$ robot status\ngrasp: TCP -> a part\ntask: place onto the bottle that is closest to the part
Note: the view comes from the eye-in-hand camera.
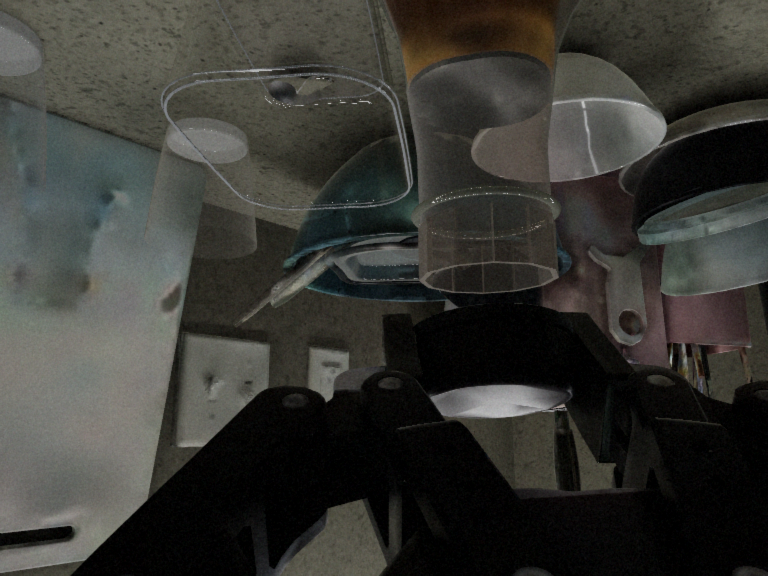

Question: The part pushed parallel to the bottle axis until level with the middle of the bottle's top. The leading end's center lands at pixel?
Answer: (486, 279)

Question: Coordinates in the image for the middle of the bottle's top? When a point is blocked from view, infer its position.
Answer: (488, 279)

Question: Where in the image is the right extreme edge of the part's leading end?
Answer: (571, 327)

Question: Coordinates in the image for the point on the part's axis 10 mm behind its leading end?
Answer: (491, 371)

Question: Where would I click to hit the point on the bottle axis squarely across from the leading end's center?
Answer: (490, 333)

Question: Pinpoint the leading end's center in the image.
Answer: (488, 333)

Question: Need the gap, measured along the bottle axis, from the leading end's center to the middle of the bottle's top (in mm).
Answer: 14.1

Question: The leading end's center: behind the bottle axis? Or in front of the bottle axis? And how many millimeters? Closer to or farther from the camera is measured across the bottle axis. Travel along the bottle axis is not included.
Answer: 0.1 mm behind

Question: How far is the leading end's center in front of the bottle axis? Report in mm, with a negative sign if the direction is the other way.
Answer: -0.1

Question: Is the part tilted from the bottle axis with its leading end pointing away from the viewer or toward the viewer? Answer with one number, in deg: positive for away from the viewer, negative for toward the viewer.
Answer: 11

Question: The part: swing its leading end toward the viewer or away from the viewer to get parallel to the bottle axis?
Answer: toward

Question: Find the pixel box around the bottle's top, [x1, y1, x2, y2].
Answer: [420, 261, 558, 293]

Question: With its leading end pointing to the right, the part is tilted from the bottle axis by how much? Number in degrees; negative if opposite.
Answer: -3

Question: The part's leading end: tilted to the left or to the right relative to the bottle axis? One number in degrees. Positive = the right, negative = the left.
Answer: -3

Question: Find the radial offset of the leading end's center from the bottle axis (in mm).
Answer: 0.6
